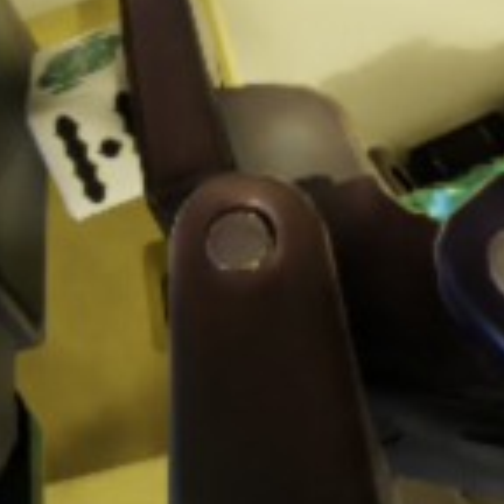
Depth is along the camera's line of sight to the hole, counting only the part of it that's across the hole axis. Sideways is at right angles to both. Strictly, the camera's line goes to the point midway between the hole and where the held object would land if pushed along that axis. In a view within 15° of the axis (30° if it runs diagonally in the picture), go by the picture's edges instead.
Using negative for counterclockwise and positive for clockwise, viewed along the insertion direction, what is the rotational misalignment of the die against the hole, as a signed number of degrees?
-8°

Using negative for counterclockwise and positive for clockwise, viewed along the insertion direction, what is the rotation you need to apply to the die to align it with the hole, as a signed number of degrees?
+8°

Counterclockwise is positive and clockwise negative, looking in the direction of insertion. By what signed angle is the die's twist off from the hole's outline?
+8°

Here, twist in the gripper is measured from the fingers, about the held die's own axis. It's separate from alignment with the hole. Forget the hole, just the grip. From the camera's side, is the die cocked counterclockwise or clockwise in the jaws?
counterclockwise

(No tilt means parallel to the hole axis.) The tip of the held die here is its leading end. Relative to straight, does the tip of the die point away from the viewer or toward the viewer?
toward

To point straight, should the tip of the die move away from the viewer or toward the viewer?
away

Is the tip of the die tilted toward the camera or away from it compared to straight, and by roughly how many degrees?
Toward the camera, 17°
